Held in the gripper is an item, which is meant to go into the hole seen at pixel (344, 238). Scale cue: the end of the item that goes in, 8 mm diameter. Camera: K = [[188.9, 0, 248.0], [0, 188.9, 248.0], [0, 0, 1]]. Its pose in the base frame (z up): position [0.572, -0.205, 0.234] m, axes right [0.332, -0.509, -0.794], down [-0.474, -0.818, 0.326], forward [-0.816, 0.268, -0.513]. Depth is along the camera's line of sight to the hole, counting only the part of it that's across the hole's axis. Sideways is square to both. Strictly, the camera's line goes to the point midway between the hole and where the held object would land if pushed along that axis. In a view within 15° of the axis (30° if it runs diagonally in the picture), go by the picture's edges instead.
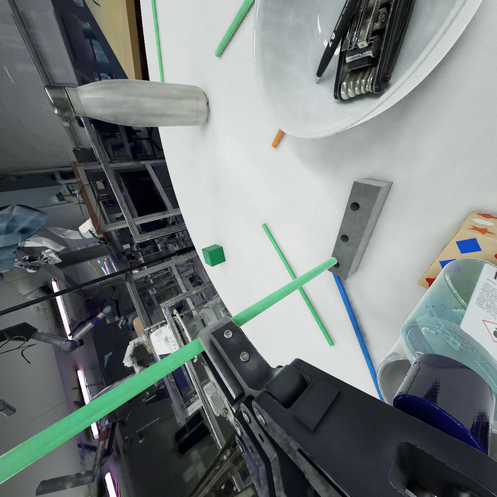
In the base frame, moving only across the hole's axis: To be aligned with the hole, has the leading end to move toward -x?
No
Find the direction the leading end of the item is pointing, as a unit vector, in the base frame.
[-0.09, -0.01, -1.00]
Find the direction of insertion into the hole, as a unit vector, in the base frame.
[0.00, 0.00, -1.00]
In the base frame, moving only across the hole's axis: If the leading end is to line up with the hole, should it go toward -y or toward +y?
+y
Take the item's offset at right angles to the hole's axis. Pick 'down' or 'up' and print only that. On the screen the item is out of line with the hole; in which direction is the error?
down
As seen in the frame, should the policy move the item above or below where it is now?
Above
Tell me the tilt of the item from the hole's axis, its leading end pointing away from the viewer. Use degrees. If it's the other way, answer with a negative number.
5
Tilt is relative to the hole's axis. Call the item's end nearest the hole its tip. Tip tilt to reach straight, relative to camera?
5° toward the camera.
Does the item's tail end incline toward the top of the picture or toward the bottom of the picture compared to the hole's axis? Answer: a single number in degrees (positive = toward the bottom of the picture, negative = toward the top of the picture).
-1
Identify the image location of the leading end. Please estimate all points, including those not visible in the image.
[333, 260]
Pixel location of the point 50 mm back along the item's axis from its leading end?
[306, 277]
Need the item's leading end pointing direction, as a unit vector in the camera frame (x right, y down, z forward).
[0.76, -0.28, 0.58]
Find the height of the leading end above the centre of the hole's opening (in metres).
0.0339 m
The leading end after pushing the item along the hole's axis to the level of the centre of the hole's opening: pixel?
[349, 250]
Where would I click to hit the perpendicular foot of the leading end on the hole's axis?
[327, 247]
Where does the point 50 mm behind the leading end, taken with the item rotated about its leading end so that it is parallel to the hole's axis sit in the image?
[303, 279]
